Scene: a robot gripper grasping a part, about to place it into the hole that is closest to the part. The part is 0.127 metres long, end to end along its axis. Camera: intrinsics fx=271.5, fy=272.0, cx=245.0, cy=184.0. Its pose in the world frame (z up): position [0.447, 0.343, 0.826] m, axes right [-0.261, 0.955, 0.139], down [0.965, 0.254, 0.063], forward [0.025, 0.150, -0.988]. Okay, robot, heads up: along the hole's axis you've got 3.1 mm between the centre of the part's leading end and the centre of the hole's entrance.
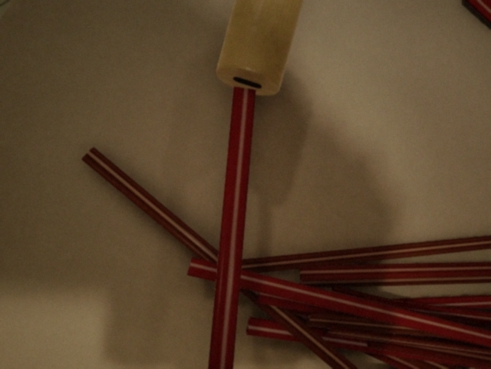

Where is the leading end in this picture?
(244, 89)
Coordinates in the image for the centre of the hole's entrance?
(247, 82)
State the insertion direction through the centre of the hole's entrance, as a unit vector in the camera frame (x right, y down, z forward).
[0.26, -0.97, -0.02]
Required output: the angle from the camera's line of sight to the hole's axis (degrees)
72°
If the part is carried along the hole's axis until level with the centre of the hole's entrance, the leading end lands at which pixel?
(247, 78)
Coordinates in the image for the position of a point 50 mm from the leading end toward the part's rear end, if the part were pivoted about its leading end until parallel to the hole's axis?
(196, 268)
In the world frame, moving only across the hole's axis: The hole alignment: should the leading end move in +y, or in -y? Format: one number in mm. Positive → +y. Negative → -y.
0
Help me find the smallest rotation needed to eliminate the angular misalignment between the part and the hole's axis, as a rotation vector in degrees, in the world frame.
[0, 9, -9]
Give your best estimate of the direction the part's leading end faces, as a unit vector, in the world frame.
[-0.98, -0.16, -0.15]
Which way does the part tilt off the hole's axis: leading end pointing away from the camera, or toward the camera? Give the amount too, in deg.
Away, 8°
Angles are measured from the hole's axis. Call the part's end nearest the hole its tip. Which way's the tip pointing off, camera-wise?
Away from the camera.
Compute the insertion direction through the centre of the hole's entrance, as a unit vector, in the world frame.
[-1.00, 0.00, 0.00]
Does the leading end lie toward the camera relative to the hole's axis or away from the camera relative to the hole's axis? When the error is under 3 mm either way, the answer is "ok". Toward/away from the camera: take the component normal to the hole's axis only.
Toward
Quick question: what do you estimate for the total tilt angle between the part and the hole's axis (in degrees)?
13°
